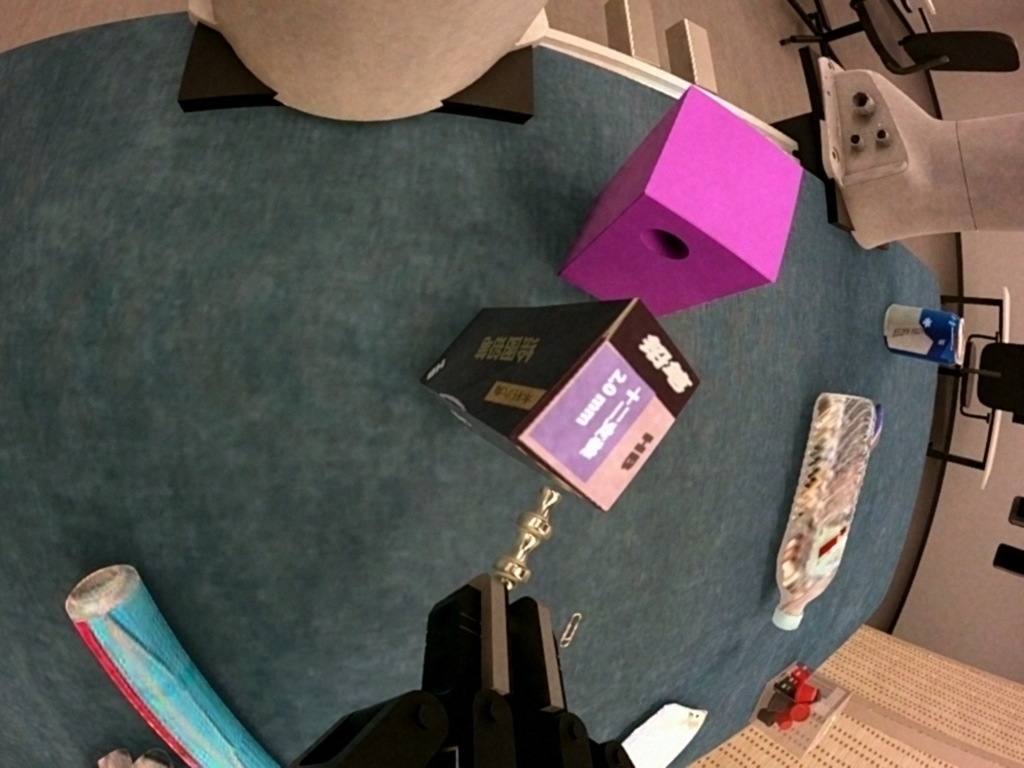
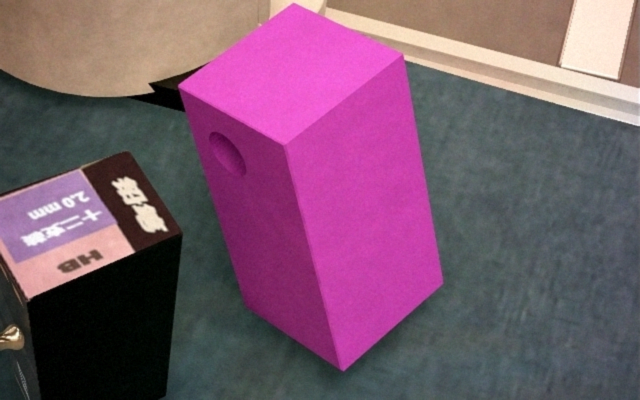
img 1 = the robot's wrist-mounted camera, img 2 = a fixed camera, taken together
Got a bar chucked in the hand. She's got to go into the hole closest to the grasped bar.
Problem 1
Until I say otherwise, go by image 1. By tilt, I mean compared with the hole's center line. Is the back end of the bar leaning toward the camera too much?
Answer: Yes
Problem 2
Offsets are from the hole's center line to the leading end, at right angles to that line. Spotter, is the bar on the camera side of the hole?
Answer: No
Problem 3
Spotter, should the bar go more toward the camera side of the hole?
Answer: Yes
